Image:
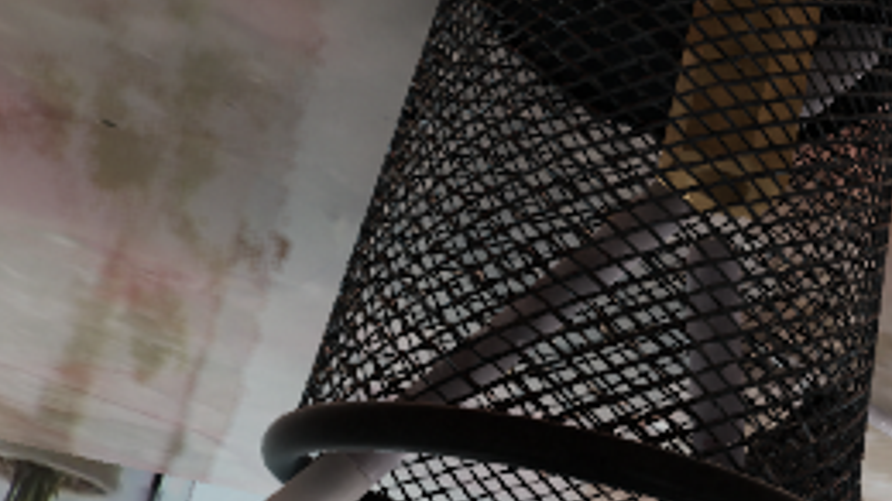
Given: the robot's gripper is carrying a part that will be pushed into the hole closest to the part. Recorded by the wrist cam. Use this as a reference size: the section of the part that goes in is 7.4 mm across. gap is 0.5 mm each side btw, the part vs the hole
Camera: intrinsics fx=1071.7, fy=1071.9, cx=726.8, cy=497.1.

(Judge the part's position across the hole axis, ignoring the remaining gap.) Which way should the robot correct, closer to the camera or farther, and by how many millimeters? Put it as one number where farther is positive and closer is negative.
+1.8 mm

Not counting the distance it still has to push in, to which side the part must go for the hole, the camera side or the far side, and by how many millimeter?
To the far side, 1.8 mm.

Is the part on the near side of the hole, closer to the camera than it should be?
Yes

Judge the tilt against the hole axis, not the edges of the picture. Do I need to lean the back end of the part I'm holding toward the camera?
Yes.

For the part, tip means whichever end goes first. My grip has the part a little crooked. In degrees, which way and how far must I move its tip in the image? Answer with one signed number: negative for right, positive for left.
-13.7°

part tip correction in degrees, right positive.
13.7
